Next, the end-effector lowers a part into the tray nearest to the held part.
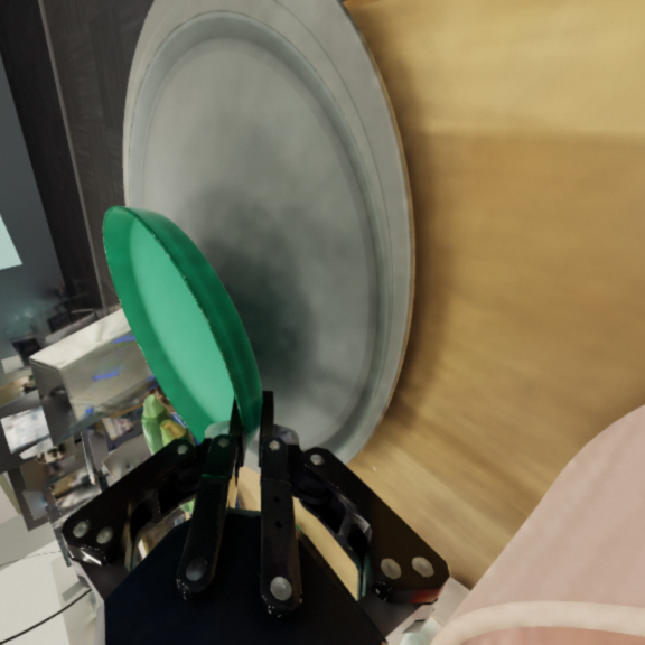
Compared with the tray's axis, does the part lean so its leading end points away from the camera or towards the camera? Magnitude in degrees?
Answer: 3° towards
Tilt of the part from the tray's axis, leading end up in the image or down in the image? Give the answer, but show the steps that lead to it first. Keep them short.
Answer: Leading end at [188, 328]
20 mm back along its center line: [163, 340]
If it were straight, that would be at [162, 337]
The difference has a component of 3.5 px down in the image
At about 1.42 px/mm, that's 3.5 / 1.42 = 2.5 mm
Its rear end leans asin(2.5 / 20) = 7° that way, so its leading end points up in the image
Answer: up
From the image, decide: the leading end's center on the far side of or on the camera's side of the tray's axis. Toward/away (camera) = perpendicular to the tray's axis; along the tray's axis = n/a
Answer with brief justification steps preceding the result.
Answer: Leading end at [188, 328], tray at [203, 287]
Gap along the axis ≈ 29.4 mm
Pushed straight in, it lands at [222, 317]
Its miss has a component of 9.3 px towards the camera
Scale that way ≈ 0.58 px/mm
Offset = 9.3 / 0.58 = 16.0 mm
Answer: camera's side
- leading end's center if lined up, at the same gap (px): [170, 296]
